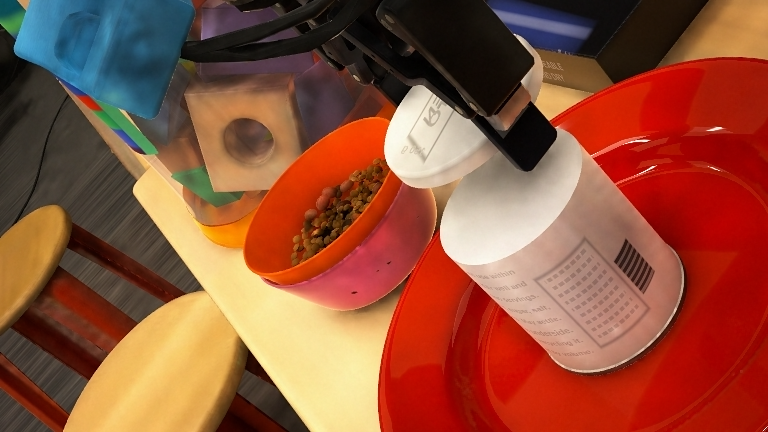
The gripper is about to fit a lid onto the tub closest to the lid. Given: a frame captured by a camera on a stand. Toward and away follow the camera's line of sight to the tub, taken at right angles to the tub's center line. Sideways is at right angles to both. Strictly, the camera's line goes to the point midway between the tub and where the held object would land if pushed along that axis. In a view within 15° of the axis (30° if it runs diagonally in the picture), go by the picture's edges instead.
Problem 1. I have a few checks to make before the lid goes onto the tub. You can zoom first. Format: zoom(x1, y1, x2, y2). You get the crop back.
zoom(230, 0, 640, 410)
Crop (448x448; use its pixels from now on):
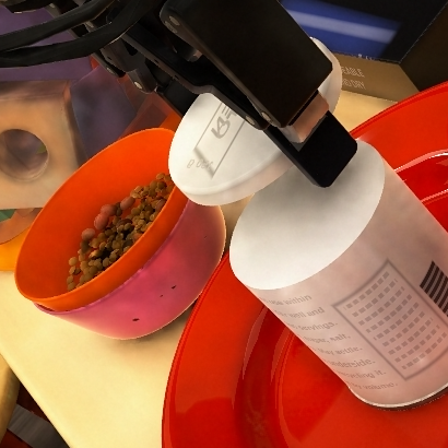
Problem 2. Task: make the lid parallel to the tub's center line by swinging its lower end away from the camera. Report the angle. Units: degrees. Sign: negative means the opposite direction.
-1
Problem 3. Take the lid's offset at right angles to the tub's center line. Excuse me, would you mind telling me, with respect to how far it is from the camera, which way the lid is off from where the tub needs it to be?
Too far from the camera
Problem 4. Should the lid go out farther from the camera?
No
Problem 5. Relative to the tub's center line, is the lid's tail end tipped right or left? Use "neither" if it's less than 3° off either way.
neither
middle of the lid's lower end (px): (258, 125)
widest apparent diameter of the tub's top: 189 px
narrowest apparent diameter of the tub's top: 105 px
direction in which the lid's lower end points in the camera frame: [0.64, 0.58, 0.50]
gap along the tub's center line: 29.5 mm
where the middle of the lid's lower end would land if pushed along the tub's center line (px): (302, 172)
